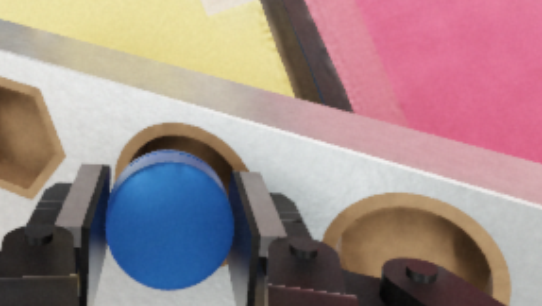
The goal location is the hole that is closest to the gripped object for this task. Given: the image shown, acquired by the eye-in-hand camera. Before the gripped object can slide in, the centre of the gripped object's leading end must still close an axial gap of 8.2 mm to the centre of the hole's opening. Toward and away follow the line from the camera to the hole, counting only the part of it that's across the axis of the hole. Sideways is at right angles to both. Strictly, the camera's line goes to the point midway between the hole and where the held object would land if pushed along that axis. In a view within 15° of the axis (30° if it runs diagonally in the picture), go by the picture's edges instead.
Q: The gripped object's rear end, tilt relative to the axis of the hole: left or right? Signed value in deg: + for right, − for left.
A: +9
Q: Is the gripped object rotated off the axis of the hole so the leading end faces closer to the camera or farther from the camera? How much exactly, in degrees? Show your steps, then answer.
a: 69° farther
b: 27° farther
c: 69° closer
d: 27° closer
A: Leading end at (168, 209)
10 mm back along its center line: (168, 219)
If it were straight, that would be at (150, 228)
The difference has a component of 15.5 px closer to the camera
At about 3.43 px/mm, that's 15.5 / 3.43 = 4.5 mm
Its rear end leans asin(4.5 / 10) = 27° that way, so its leading end points farther from the camera
So: b
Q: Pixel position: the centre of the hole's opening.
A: (183, 197)
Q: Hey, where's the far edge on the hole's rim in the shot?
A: (148, 235)
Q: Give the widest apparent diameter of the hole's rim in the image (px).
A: 134
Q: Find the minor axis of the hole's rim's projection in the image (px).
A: 108
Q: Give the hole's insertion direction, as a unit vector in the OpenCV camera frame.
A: [0.41, -0.23, 0.88]
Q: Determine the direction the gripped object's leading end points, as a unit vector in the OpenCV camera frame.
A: [-0.01, 0.01, 1.00]
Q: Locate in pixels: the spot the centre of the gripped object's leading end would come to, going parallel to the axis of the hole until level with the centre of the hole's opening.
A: (181, 195)
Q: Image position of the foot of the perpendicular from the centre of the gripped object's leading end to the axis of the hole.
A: (170, 211)
